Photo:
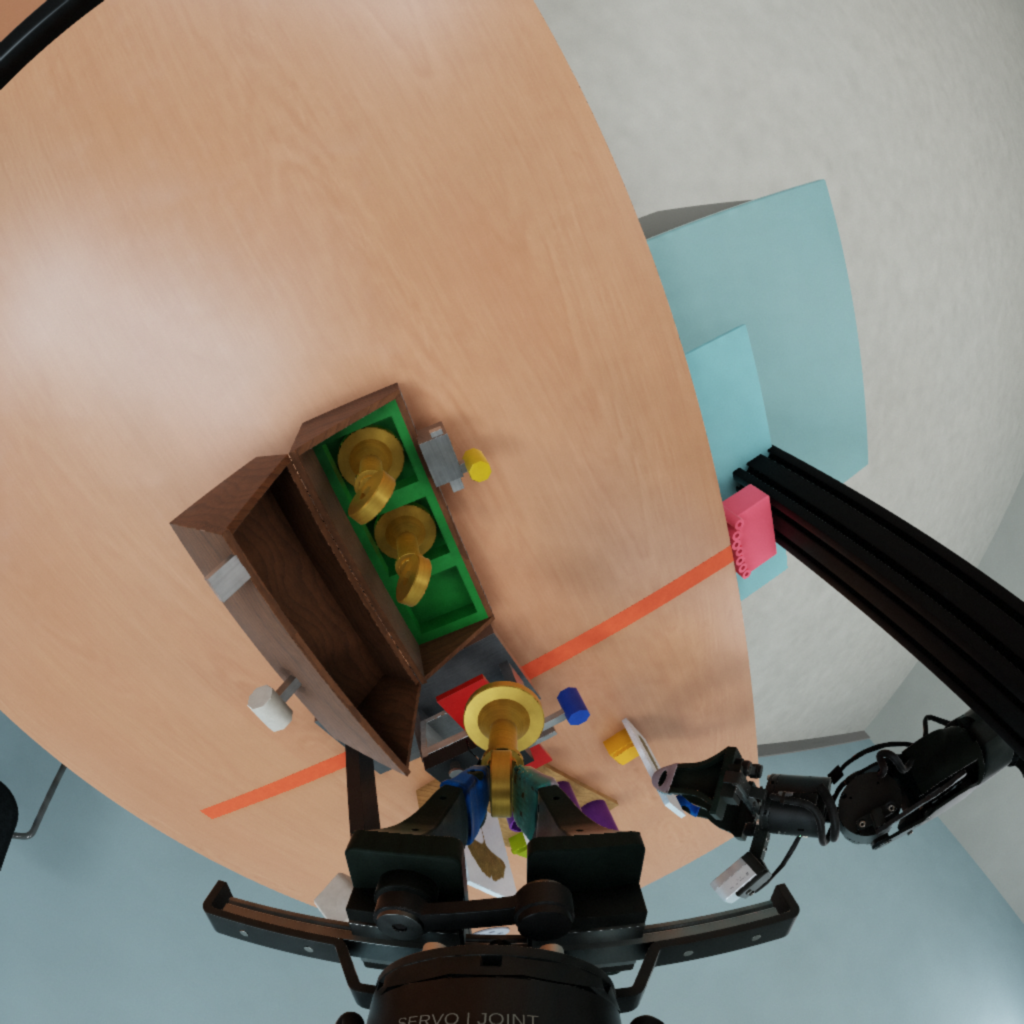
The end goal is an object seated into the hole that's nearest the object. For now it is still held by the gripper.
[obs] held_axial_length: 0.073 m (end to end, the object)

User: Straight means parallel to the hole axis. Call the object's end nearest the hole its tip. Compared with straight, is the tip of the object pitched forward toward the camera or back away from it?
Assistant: The tip is pitched back away from the camera.

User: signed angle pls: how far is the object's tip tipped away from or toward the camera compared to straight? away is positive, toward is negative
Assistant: +24°

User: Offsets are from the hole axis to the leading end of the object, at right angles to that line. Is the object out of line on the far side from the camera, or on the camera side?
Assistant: On the camera side, 3.8 mm.

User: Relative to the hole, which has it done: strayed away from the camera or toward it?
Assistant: toward

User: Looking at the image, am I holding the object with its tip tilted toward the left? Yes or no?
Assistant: No

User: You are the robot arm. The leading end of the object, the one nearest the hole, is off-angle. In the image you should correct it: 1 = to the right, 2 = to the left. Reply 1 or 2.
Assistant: 2
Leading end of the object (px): x=503, y=715
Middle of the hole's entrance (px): x=437, y=601
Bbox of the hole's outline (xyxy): [395, 565, 477, 634]
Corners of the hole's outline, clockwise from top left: x=395, y=589, x=456, y=565, x=477, y=612, x=421, y=634
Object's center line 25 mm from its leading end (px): x=503, y=741
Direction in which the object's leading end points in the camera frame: [0.00, -0.09, 1.00]
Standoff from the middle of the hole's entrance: 112.8 mm
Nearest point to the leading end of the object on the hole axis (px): x=470, y=730
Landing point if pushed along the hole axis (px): x=462, y=590
